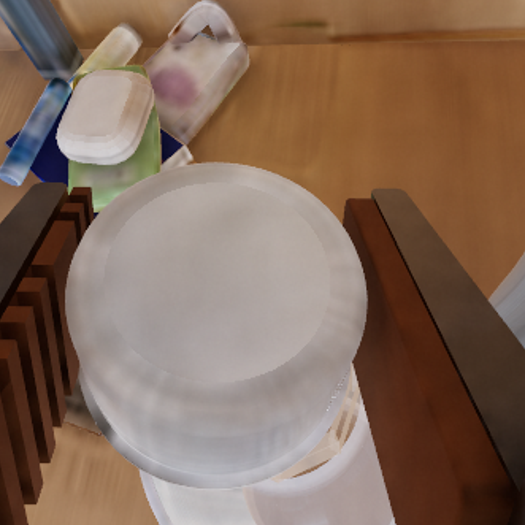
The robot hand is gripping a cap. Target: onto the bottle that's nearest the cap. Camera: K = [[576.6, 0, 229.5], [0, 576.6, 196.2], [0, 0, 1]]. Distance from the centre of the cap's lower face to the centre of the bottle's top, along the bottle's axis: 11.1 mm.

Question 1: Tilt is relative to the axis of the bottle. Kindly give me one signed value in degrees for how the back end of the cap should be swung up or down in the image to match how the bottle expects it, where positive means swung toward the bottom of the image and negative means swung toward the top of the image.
+7°
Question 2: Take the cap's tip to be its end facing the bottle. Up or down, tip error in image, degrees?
Down 7°
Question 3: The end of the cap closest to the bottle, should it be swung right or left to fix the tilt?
It should be swung right.
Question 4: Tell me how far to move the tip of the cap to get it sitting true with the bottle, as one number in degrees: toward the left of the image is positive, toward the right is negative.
-12°
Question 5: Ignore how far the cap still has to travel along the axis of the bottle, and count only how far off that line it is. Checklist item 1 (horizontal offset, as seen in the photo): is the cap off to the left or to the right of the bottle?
Left
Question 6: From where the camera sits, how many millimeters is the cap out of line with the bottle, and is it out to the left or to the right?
4 mm, to the left
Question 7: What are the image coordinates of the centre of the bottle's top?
(264, 369)
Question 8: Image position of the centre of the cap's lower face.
(215, 345)
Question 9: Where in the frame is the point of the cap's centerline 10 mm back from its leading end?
(216, 305)
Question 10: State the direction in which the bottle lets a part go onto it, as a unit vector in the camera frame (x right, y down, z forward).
[0.18, 0.49, 0.85]
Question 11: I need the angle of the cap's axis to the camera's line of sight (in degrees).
23
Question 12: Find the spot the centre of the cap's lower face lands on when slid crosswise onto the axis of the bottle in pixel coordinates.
(251, 345)
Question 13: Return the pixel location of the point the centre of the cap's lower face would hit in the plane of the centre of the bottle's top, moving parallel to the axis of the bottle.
(231, 368)
